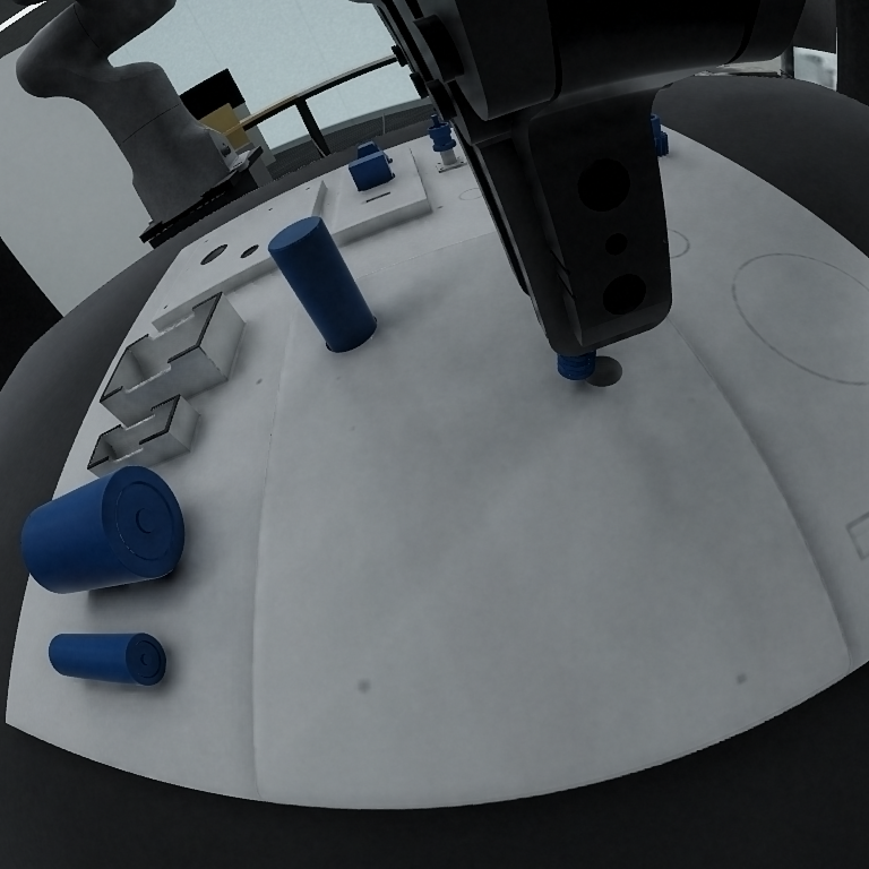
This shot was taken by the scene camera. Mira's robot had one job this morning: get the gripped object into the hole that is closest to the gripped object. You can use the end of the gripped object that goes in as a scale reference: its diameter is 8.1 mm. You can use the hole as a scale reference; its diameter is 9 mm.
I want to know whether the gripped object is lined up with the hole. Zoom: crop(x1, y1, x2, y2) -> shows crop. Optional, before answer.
crop(510, 240, 680, 410)
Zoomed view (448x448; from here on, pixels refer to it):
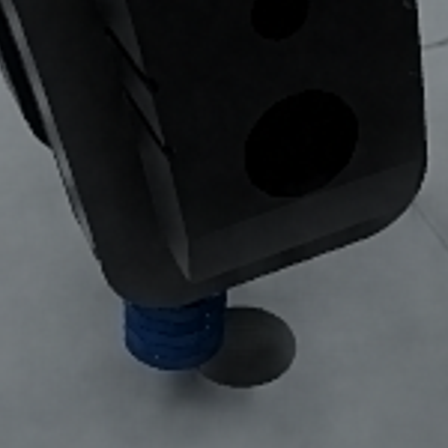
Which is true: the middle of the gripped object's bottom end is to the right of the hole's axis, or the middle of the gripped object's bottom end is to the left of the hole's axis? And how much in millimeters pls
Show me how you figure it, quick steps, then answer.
Bottom at (174, 335), hole at (241, 344)
Gap along the axis ≈ 3.4 mm
Pushed straight in, it lands at (176, 364)
Its miss has a component of 66.0 px to the left
Scale that way ≈ 11.94 px/mm
Offset = 66.0 / 11.94 = 5.5 mm
Answer: left, 5.5 mm
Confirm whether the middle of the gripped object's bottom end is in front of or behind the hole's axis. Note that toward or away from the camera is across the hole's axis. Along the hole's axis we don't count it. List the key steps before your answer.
Bottom at (174, 335), hole at (241, 344)
Gap along the axis ≈ 3.4 mm
Pushed straight in, it lands at (176, 364)
Its miss has a component of 16.8 px toward the viewer
Scale that way ≈ 8.96 px/mm
Offset = 16.8 / 8.96 = 1.9 mm
Answer: in front
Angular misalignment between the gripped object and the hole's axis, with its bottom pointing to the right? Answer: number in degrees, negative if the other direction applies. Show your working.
Bottom at (174, 335)
10 mm back along its center line: (176, 239)
If it were straight, that would be at (164, 242)
The difference has a component of 11.6 px to the right
At about 13.38 px/mm, that's 11.6 / 13.38 = 0.9 mm
Its upper end leans asin(0.9 / 10) = 5° that way, so its bottom points to the left
Answer: -5
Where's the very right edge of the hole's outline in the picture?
(295, 342)
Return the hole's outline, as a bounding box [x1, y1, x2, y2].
[188, 306, 294, 385]
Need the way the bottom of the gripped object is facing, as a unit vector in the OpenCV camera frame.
[0.22, 0.59, 0.77]
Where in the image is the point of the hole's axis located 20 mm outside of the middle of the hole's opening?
(232, 151)
